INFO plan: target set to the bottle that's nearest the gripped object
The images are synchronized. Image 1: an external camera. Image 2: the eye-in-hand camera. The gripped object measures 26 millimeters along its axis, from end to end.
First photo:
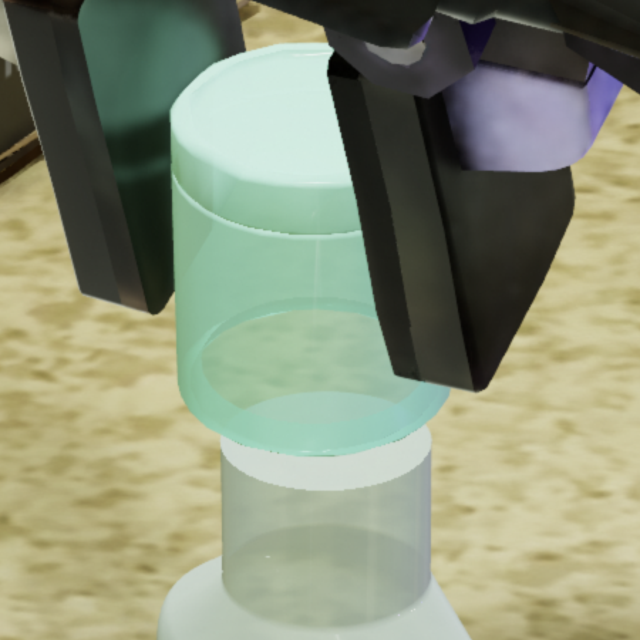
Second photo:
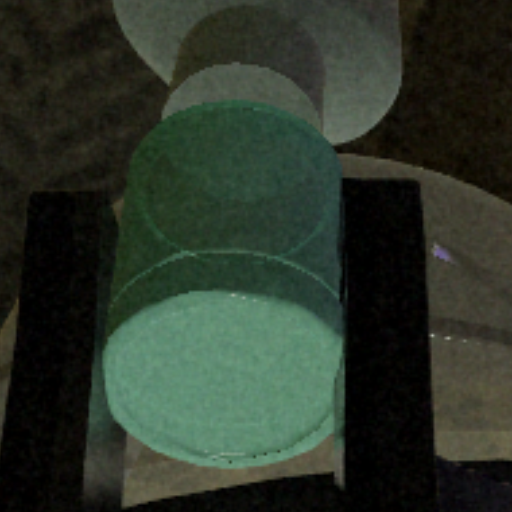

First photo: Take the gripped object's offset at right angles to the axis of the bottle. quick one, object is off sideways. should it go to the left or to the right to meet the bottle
to the right
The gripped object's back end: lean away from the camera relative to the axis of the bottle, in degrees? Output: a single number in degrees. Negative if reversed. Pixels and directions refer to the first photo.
-7.0
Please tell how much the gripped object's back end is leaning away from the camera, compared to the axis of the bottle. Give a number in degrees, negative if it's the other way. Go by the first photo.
-7.0
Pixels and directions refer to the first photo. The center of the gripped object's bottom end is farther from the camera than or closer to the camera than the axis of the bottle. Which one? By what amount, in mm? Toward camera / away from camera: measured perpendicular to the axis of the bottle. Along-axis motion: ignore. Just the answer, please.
closer, 1.6 mm
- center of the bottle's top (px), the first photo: (326, 439)
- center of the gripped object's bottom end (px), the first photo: (315, 379)
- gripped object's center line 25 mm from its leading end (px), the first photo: (312, 115)
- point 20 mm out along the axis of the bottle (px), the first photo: (324, 220)
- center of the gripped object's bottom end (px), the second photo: (235, 183)
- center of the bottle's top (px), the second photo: (241, 133)
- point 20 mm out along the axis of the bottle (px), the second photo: (223, 254)
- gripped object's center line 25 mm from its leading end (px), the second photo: (227, 381)
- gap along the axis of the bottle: 6.4 mm
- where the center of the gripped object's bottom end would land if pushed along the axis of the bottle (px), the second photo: (241, 147)
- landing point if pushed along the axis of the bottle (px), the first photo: (315, 448)
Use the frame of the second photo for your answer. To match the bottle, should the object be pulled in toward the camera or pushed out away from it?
Pulled in
